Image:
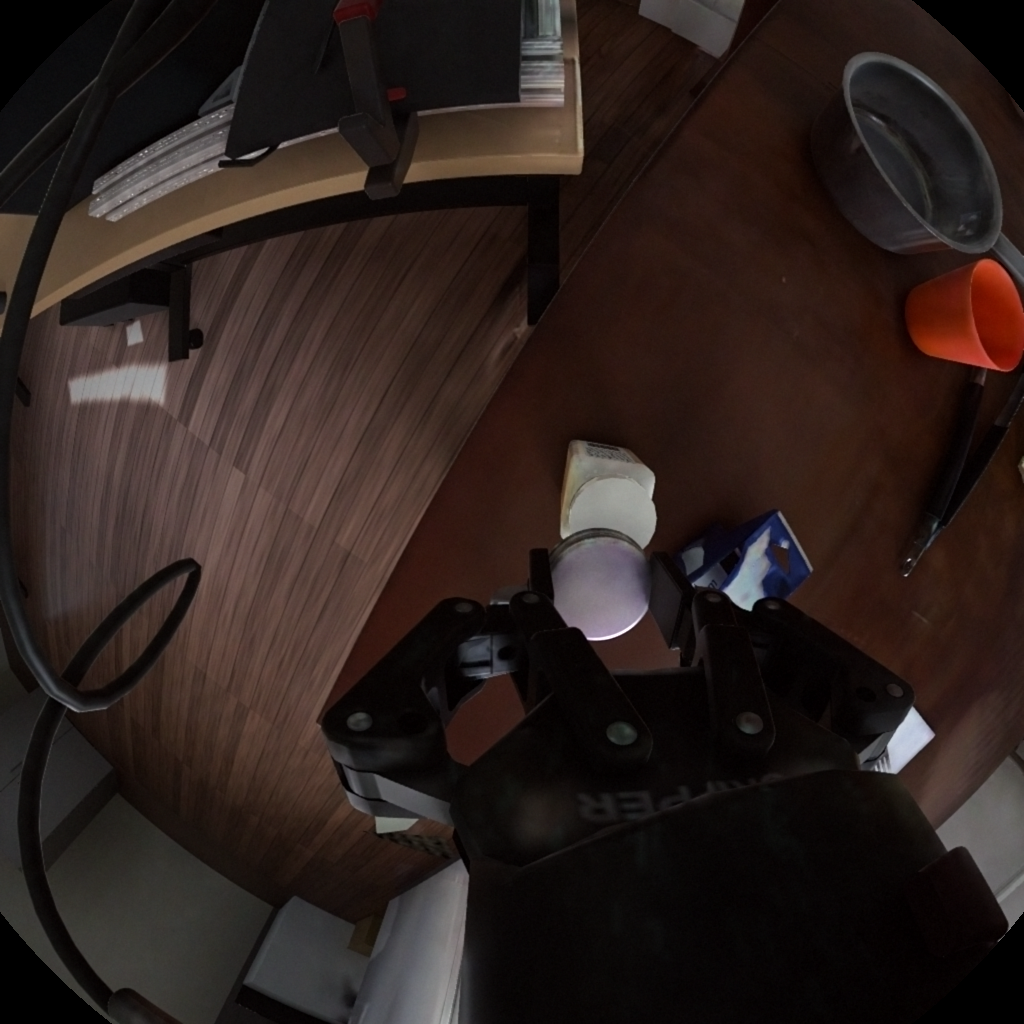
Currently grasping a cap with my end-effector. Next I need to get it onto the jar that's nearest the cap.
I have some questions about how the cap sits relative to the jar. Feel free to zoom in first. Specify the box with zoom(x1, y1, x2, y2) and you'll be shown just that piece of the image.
zoom(490, 430, 730, 670)
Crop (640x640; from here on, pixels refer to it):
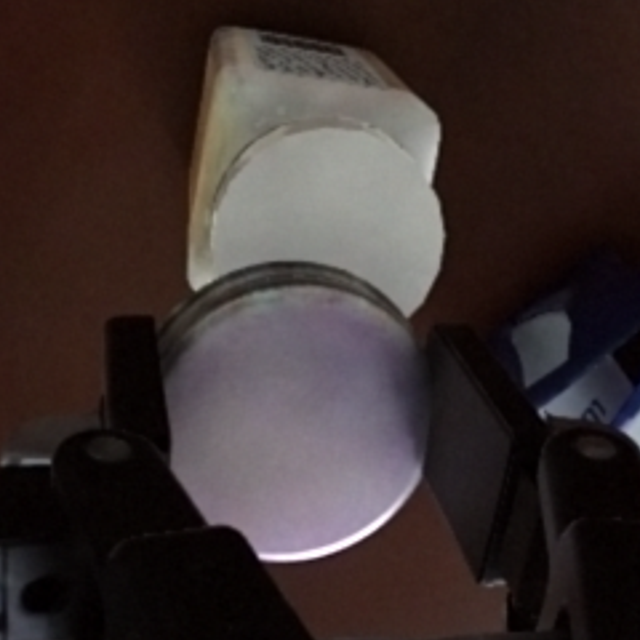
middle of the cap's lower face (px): x=281, y=403
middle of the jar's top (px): x=329, y=243
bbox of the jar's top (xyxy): [211, 126, 444, 353]
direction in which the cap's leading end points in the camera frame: [0.02, -0.23, 0.97]
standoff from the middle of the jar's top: 26.0 mm
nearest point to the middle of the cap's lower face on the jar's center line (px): x=349, y=296
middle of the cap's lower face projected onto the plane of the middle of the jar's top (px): x=270, y=338
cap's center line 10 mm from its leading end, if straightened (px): x=286, y=432
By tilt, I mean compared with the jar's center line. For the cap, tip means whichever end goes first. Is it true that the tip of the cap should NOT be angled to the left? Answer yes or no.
yes
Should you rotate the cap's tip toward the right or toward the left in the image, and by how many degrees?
Toward the right, 6°
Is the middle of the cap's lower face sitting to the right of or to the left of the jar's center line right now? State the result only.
left
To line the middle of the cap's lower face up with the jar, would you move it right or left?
right
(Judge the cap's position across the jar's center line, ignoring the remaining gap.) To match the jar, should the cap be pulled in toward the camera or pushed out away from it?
Pulled in
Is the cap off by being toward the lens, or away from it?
Away from the lens, 13.6 mm.
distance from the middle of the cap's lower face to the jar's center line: 19.1 mm
